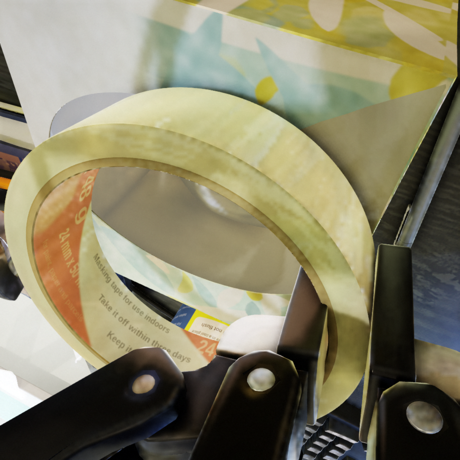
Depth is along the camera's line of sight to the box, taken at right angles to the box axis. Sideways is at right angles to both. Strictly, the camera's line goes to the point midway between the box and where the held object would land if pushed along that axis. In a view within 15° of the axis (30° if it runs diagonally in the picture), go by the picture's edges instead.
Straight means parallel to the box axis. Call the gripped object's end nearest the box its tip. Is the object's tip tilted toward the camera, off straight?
No.

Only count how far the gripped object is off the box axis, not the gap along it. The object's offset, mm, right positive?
15.6 mm

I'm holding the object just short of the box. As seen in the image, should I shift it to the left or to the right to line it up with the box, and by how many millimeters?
To the left, 15.6 mm
